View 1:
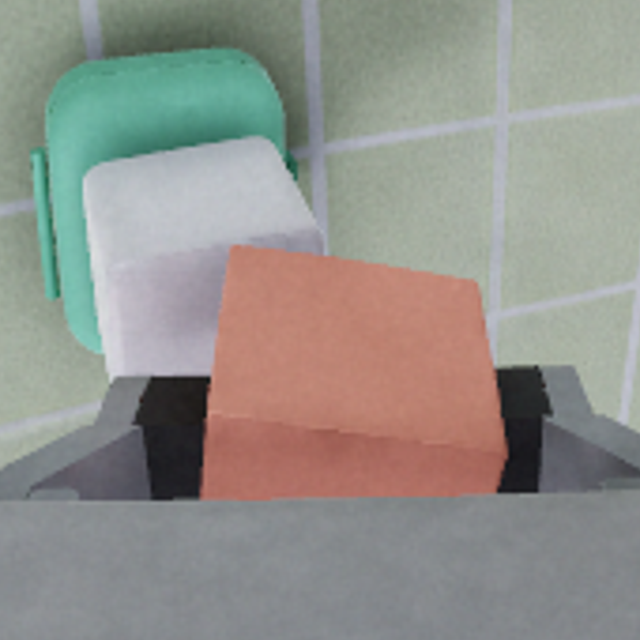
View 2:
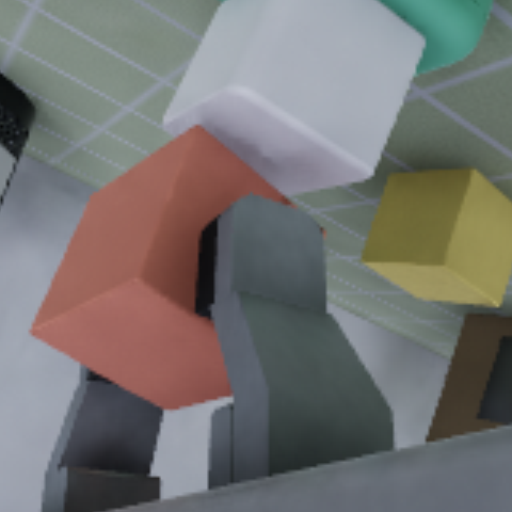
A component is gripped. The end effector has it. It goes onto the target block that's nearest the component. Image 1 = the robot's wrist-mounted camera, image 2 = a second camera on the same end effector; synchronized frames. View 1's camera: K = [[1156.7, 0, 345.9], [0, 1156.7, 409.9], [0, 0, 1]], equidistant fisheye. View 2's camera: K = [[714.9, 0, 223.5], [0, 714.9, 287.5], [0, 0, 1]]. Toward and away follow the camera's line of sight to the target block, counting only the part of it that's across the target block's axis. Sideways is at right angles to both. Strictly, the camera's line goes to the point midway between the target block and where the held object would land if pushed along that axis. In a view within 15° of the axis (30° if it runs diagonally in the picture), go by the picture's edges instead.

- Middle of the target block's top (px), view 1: (221, 339)
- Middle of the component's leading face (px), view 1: (338, 359)
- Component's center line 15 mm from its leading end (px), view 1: (336, 429)
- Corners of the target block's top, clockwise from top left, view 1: (98, 265), (326, 223), (329, 404), (125, 449)
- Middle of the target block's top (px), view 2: (262, 152)
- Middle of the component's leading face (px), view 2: (206, 211)
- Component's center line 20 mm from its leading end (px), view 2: (181, 294)
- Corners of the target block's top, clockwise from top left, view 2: (153, 128), (233, 87), (384, 180), (282, 200)
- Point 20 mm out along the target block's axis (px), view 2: (225, 251)
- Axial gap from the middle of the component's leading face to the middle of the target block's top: 10.8 mm
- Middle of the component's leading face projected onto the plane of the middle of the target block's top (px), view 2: (225, 164)
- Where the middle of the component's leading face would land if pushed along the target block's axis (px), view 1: (315, 322)
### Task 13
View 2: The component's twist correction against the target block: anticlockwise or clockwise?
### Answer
The twist correction is anticlockwise.
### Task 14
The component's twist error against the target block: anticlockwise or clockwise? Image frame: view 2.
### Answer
The twist error is clockwise.
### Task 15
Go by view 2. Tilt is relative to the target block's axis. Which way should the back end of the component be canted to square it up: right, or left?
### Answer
It should be canted left.
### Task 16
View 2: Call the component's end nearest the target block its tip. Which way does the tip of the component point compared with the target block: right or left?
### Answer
Left
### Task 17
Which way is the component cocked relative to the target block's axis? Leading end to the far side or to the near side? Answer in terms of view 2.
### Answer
Far side
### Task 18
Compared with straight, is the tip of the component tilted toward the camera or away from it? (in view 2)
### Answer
The tip is tilted 21.3° away from the camera.
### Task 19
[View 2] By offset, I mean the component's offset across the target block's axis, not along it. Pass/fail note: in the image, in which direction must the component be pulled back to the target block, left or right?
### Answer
Right
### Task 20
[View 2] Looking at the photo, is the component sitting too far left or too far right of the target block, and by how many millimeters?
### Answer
Too far left, 6.0 mm
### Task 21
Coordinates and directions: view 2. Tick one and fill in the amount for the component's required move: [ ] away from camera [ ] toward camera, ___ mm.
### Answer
Toward camera, 13.4 mm
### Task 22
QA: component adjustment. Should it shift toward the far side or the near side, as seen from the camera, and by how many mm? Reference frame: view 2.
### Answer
Near side, 13.4 mm
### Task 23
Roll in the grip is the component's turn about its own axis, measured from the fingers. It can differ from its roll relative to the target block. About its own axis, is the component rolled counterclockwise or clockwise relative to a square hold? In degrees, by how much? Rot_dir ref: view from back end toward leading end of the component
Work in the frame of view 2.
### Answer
10.2° clockwise
